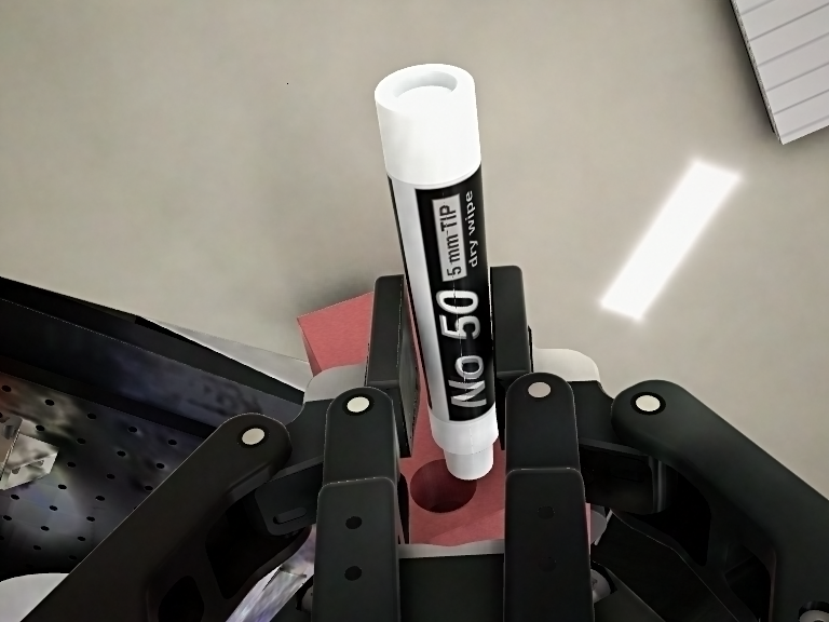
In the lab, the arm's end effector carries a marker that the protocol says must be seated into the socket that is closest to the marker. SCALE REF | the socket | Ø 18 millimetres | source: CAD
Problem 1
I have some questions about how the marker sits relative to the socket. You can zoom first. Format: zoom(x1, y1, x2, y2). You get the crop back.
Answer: zoom(320, 270, 600, 550)
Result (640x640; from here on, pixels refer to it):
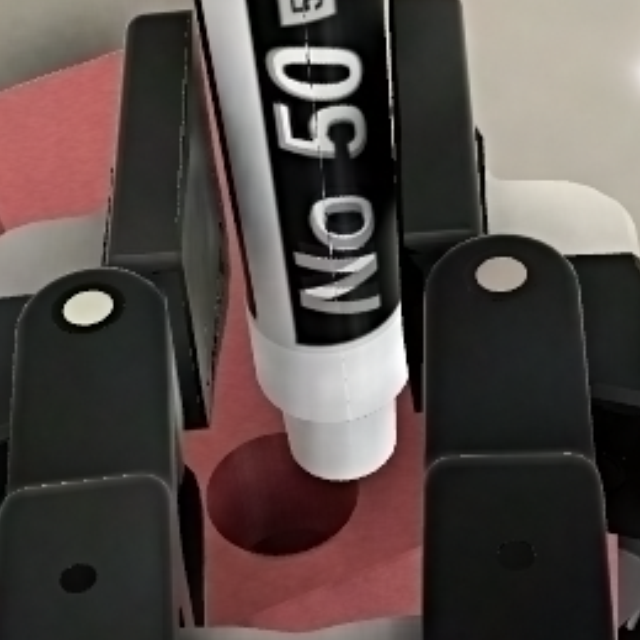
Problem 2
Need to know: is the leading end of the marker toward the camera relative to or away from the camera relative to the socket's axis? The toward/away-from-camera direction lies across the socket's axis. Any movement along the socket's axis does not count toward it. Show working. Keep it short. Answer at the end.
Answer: Leading end at (342, 437), socket at (281, 492)
Gap along the axis ≈ 11.5 mm
Pushed straight in, it lands at (351, 502)
Its miss has a component of 20.8 px toward the camera
Scale that way ≈ 6.85 px/mm
Offset = 20.8 / 6.85 = 3.0 mm
Answer: toward
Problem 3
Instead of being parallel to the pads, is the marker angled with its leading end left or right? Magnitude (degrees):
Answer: right, 1°
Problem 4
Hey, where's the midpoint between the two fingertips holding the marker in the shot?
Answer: (300, 85)
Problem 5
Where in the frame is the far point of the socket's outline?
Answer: (273, 433)
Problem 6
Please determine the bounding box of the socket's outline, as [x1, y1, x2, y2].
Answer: [205, 432, 358, 555]
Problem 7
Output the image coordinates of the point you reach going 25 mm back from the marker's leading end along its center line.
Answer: (323, 282)
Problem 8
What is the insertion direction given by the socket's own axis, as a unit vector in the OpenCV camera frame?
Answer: [0.13, 0.76, 0.64]
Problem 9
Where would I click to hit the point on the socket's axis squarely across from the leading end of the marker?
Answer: (270, 427)
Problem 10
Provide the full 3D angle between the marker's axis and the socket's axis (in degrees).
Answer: 1°
